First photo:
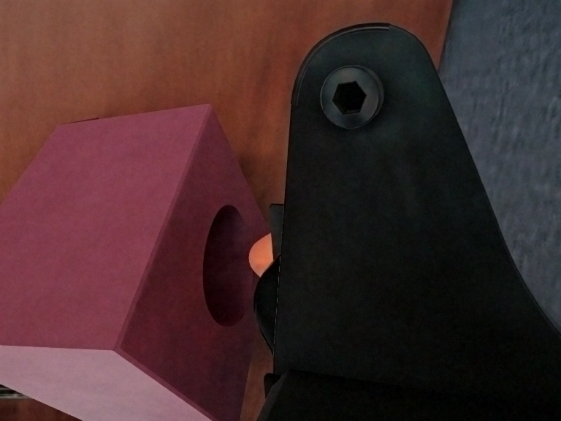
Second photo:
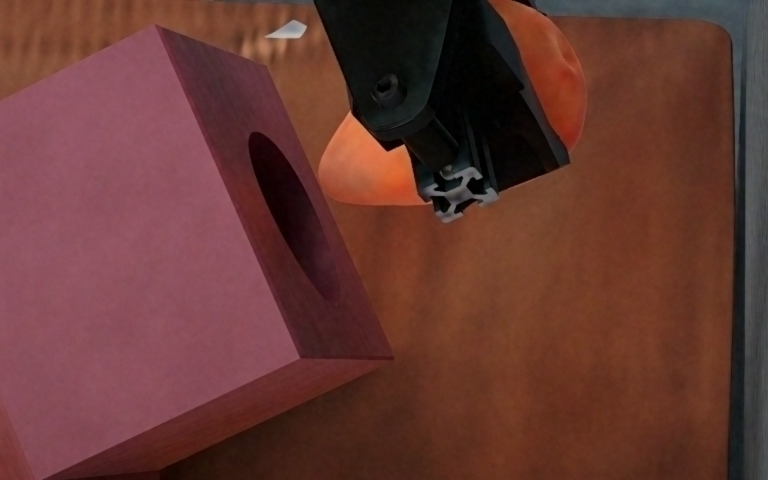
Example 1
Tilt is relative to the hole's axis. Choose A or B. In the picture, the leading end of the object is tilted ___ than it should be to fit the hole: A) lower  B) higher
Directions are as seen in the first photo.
B
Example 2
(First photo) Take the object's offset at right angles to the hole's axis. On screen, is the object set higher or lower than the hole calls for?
higher
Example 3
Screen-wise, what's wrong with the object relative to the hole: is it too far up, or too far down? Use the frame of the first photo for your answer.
It's too far up on the screen.
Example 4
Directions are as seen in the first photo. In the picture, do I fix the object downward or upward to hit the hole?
Fix it downward in the picture.
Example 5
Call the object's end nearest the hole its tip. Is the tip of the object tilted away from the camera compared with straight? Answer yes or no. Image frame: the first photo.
yes
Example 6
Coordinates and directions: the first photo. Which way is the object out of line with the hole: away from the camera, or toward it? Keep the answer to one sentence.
It is out of line toward the camera.
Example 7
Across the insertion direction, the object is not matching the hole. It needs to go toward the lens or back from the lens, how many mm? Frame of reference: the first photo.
Back from the lens, 1.7 mm.
